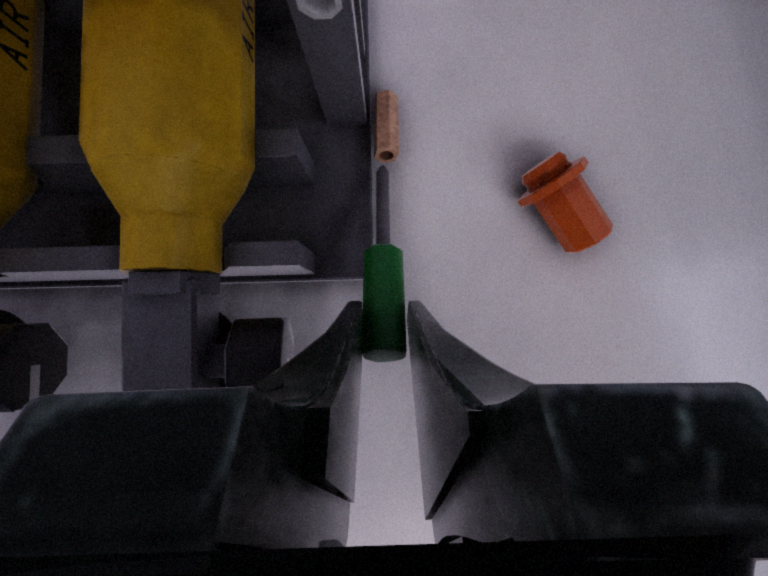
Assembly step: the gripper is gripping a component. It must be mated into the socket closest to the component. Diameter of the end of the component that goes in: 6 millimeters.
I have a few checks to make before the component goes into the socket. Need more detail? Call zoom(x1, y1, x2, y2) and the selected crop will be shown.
zoom(330, 110, 430, 210)
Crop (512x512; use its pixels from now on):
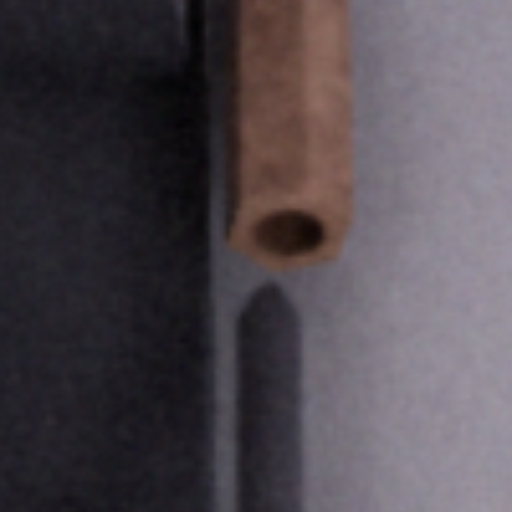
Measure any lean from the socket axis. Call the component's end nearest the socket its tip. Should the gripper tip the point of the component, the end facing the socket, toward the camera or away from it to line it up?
Toward the camera
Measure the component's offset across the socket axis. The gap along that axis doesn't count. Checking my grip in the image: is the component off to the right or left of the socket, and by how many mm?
Left, 1.9 mm
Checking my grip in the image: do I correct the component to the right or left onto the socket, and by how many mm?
Right, 1.9 mm
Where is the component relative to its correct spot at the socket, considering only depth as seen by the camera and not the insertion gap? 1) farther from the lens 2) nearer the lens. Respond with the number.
1
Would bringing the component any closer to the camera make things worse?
No
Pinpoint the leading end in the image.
[269, 291]
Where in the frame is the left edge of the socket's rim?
[253, 233]
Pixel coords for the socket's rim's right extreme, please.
[324, 233]
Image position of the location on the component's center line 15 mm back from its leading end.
[270, 413]
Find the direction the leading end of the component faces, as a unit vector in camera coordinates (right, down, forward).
[-0.01, -0.88, 0.47]
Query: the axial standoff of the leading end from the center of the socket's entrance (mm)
5.0
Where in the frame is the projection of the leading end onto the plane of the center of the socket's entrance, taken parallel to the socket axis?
[269, 246]
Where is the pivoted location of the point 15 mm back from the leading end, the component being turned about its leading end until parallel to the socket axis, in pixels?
[270, 432]
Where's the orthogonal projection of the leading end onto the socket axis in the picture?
[289, 279]
